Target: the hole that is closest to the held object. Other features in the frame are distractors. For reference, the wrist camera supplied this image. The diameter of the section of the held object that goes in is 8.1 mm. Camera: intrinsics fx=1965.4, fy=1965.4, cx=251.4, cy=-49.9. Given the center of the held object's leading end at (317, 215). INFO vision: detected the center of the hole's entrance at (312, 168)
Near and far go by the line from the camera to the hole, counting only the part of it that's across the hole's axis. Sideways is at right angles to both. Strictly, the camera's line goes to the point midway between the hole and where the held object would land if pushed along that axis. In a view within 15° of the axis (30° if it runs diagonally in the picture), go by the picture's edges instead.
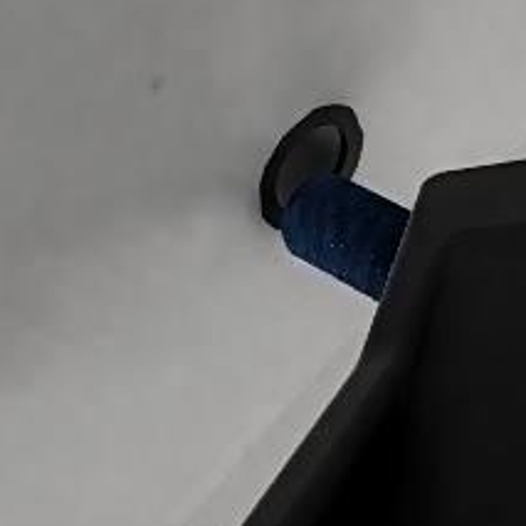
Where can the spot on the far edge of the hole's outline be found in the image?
(334, 185)
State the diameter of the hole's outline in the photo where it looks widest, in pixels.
99 px
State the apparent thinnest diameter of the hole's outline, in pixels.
56 px
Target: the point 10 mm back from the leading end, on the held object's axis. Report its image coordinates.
(387, 251)
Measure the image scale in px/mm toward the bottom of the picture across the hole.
11.2
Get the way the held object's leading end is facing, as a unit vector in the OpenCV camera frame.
[-0.57, -0.19, 0.80]
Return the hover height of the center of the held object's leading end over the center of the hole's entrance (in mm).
4 mm
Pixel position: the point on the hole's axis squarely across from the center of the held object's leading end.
(339, 187)
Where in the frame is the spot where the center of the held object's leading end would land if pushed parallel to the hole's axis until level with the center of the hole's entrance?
(290, 196)
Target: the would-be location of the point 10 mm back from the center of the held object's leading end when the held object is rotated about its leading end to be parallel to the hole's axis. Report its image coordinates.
(396, 273)
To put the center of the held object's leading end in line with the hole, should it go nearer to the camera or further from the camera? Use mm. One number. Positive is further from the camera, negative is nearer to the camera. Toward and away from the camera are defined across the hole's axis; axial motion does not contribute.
0
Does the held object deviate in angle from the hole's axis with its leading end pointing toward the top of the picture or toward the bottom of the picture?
down
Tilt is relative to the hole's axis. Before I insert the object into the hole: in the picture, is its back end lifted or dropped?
Lifted
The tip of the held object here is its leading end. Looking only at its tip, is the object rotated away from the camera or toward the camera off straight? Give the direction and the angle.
Away from the camera, 15°
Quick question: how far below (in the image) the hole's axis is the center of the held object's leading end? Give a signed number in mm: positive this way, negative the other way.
3
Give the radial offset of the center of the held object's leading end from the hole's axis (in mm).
3 mm
